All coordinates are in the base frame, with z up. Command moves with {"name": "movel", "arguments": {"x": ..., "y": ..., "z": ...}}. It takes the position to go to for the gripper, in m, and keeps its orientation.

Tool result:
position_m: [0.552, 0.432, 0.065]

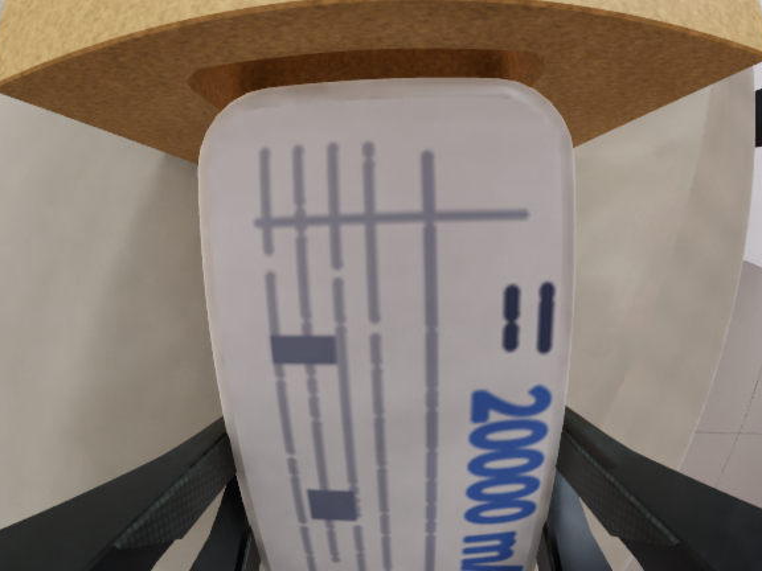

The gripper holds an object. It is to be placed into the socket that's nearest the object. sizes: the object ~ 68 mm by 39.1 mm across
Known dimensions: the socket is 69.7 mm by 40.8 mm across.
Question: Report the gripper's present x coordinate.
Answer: 0.552
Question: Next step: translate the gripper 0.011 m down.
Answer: {"name": "movel", "arguments": {"x": 0.552, "y": 0.432, "z": 0.054}}
